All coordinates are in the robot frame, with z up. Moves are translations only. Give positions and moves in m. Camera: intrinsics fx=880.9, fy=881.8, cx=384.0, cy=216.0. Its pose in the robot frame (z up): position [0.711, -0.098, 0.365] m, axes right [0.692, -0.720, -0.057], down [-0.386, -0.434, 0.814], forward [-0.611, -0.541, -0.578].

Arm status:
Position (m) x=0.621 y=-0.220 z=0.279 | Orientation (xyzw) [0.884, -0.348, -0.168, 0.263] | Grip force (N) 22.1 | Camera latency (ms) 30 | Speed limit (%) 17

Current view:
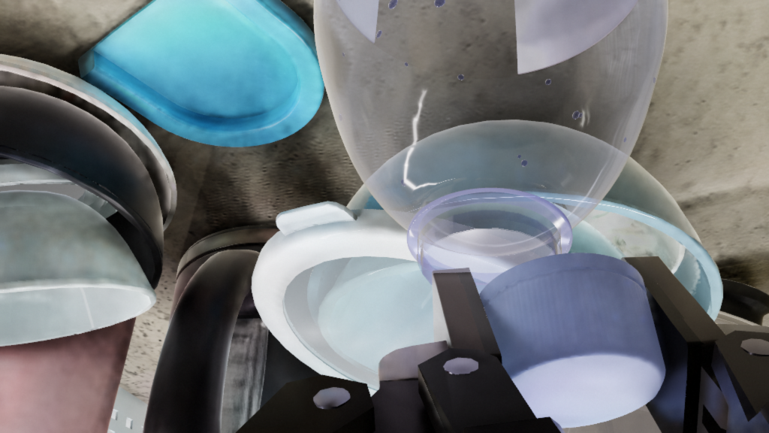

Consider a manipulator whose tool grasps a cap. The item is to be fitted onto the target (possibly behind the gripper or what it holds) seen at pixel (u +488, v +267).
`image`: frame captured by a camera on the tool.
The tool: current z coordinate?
0.279
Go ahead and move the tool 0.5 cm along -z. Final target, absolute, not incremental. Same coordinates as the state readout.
x=0.621 y=-0.220 z=0.274
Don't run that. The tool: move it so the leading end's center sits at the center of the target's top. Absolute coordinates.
x=0.613 y=-0.211 z=0.273
